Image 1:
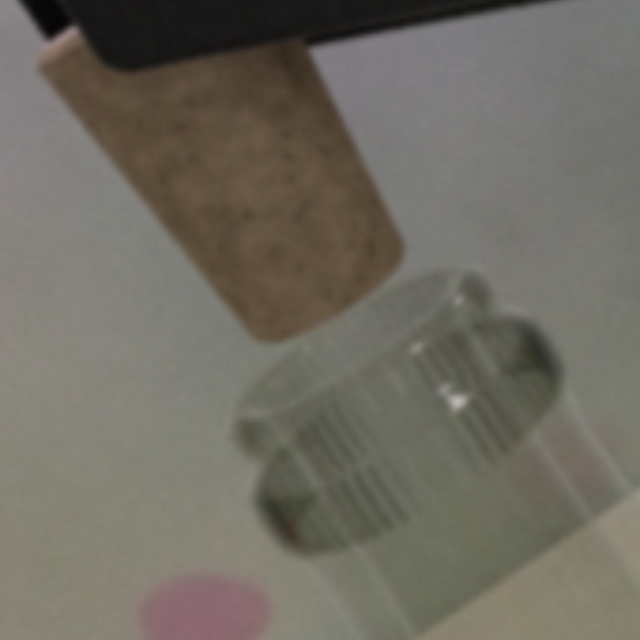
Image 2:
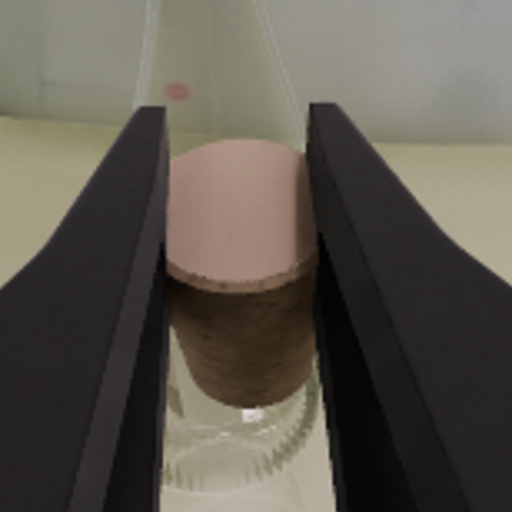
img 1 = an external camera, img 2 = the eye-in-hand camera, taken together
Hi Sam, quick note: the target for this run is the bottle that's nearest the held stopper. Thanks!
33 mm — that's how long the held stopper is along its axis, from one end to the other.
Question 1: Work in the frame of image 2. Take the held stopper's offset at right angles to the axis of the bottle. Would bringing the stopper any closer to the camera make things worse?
Yes

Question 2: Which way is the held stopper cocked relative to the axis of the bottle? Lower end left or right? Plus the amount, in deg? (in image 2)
0 deg
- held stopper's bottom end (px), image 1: [334, 299]
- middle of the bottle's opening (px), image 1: [348, 339]
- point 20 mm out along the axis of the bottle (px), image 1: [228, 155]
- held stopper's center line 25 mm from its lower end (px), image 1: [189, 71]
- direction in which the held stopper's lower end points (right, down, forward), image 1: [0.50, 0.82, 0.28]
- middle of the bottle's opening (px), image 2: [203, 357]
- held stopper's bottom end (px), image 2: [251, 359]
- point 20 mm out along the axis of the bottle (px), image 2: [191, 274]
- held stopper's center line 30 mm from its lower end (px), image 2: [240, 225]
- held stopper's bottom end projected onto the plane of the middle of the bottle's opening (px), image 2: [251, 368]
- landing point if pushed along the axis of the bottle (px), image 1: [348, 321]
